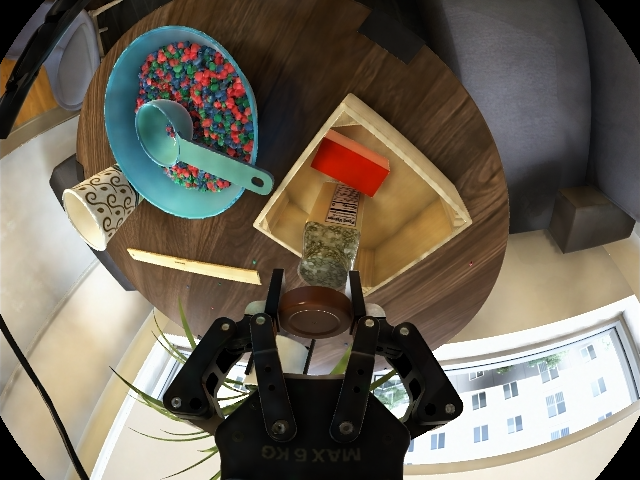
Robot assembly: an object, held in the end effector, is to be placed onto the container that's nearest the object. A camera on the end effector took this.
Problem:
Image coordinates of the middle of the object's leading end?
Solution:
x=315, y=307

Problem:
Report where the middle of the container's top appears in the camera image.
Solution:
x=322, y=275

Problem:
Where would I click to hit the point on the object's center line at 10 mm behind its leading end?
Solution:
x=314, y=321

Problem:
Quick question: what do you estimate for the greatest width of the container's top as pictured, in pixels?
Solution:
53 px

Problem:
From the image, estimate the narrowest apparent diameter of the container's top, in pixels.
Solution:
34 px

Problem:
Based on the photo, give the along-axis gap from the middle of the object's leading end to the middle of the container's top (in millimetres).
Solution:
28.6 mm

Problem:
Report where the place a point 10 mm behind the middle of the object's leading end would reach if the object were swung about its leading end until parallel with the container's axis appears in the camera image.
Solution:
x=311, y=320

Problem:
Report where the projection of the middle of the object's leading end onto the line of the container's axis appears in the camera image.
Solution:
x=314, y=308

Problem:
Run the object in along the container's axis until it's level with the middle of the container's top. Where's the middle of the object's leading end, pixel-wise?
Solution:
x=323, y=273

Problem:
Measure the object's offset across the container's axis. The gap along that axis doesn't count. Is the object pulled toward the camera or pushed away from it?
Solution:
pulled

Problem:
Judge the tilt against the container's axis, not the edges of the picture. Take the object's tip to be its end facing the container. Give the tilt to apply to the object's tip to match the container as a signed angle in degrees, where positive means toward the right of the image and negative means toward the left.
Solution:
+10°
